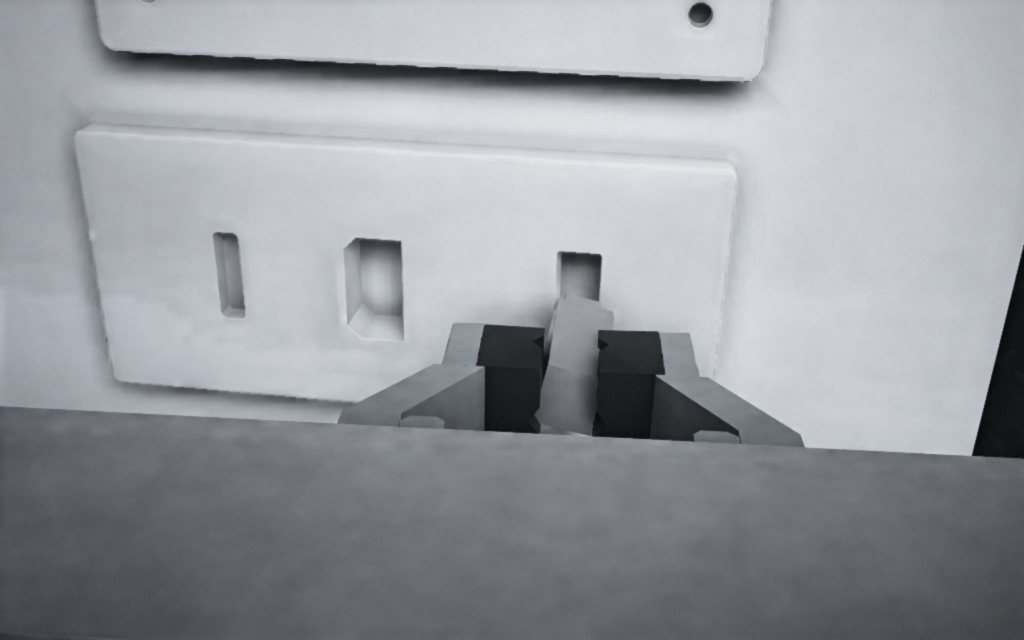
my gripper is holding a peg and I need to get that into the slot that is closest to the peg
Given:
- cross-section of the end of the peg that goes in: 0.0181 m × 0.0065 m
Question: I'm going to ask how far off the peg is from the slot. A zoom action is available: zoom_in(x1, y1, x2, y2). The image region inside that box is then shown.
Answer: zoom_in(410, 130, 710, 430)
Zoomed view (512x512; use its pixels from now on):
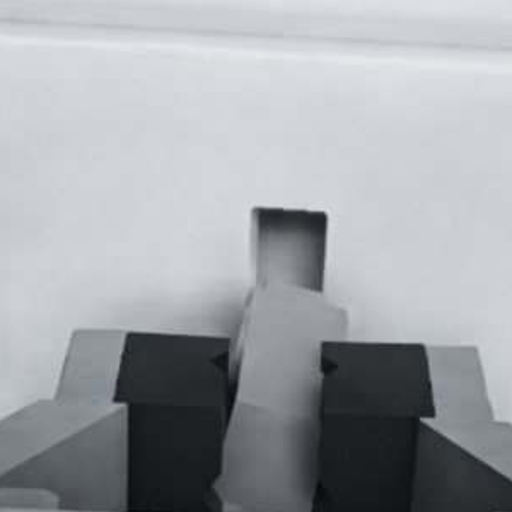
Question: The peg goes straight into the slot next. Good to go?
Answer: Not yet. Swing the peg's tail end 3° left and 9° away from the camera, pivoting on its leading end. Twist it 12° counterclockwise, as seen from its tail end. Shift the peg 4.4 mm toward the camera. Then guide it straight in.
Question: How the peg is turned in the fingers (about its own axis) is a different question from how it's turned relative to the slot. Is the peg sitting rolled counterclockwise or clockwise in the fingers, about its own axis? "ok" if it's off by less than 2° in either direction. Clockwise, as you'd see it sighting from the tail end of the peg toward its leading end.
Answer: clockwise
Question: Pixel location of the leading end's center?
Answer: (273, 368)
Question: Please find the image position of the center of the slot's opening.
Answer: (284, 302)
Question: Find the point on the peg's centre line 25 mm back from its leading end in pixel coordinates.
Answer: (271, 459)
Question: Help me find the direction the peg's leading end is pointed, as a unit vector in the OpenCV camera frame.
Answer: [0.06, -0.30, 0.95]
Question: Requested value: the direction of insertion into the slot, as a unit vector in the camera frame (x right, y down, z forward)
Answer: [0.14, -0.42, 0.90]
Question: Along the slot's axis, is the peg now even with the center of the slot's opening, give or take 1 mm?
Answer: no
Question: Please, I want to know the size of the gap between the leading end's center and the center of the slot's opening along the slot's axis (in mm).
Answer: 6.9 mm
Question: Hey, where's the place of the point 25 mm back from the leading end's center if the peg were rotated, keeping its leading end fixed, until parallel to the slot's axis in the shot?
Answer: (247, 492)
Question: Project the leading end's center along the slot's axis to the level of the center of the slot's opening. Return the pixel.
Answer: (279, 339)
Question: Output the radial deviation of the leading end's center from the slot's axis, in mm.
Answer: 4.4 mm
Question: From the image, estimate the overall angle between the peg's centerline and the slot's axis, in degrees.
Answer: 9°
